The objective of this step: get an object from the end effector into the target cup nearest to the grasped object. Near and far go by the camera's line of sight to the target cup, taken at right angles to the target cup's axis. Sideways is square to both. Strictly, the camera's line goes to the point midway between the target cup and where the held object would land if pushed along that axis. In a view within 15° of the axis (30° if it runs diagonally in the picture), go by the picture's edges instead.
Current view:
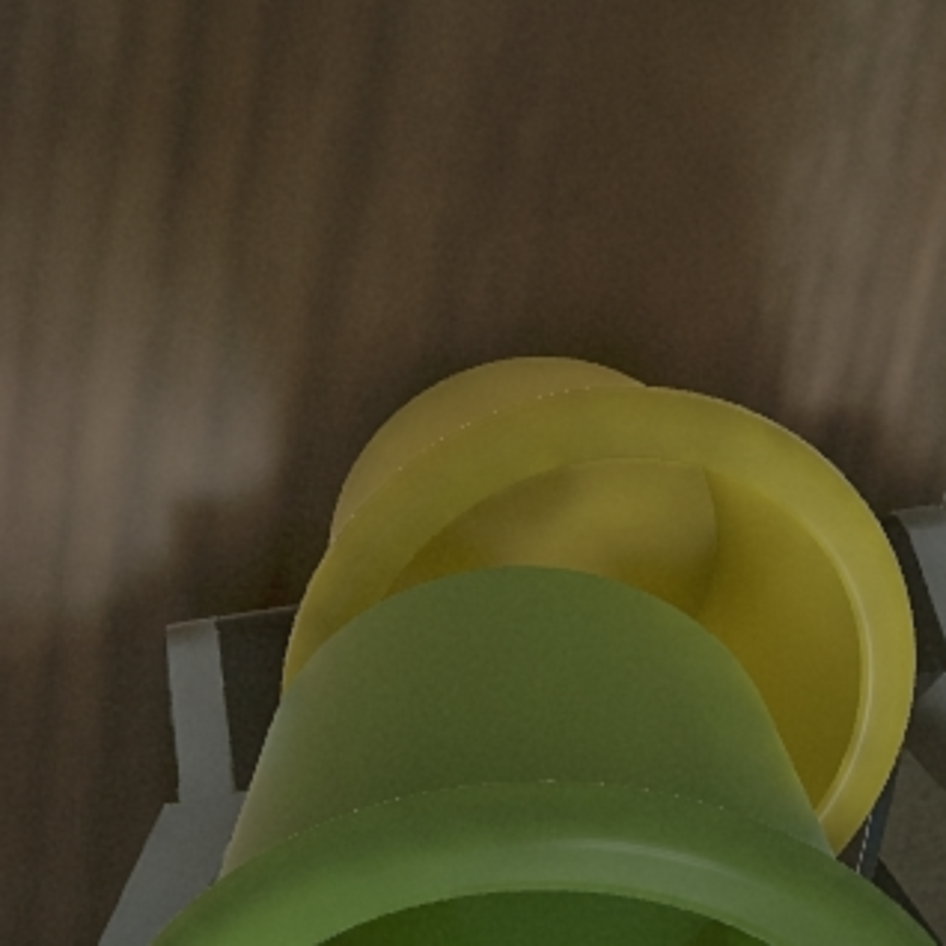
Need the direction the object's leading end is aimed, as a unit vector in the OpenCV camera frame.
[0.02, -0.36, 0.93]

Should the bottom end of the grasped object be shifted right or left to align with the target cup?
Right

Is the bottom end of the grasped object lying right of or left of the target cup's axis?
Left

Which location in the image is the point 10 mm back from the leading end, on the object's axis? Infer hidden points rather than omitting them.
(524, 881)

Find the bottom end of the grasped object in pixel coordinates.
(520, 796)

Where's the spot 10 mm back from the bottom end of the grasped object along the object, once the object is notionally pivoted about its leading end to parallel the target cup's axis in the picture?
(548, 872)

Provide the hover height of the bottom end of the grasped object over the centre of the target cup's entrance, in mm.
12

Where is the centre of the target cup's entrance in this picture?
(611, 709)

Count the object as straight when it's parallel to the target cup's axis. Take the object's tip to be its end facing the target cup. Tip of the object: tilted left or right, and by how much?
Right by 10°

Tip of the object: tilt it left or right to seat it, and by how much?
Left by 10°

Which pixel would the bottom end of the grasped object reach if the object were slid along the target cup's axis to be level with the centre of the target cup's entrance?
(493, 721)
